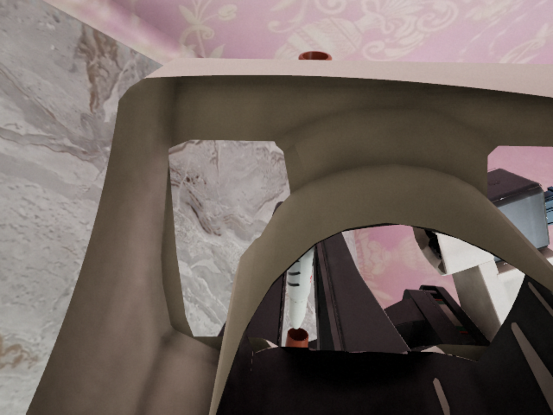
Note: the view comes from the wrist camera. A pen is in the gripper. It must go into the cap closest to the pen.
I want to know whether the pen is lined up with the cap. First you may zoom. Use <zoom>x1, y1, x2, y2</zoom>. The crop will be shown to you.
<zoom>250, 260, 350, 360</zoom>
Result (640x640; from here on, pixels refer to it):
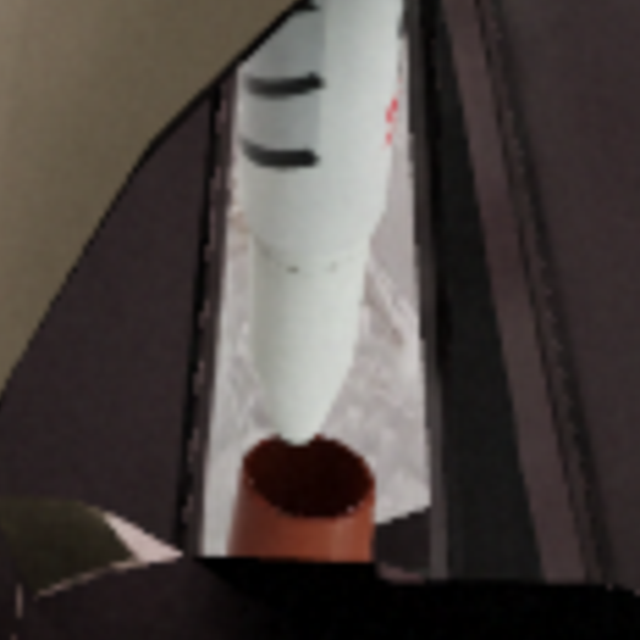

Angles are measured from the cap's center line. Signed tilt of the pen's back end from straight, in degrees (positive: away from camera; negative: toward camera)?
-23°

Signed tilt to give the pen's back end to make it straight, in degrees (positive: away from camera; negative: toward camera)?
+23°

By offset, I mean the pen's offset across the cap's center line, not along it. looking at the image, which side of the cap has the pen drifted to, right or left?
left

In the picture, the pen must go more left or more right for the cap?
More right

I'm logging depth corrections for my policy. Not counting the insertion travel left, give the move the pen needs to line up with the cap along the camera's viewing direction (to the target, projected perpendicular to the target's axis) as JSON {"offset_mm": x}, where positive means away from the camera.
{"offset_mm": 2.1}

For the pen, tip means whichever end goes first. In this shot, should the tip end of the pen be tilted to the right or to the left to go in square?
It should be tilted to the left.

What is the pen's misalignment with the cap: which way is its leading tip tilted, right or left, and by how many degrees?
Right, 2 degrees
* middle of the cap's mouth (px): (307, 475)
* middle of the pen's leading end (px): (294, 438)
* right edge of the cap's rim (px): (368, 485)
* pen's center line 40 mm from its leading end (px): (316, 118)
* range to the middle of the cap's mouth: 19.4 cm
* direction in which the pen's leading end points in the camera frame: [0.00, 0.74, 0.67]
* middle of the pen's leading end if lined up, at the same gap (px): (314, 423)
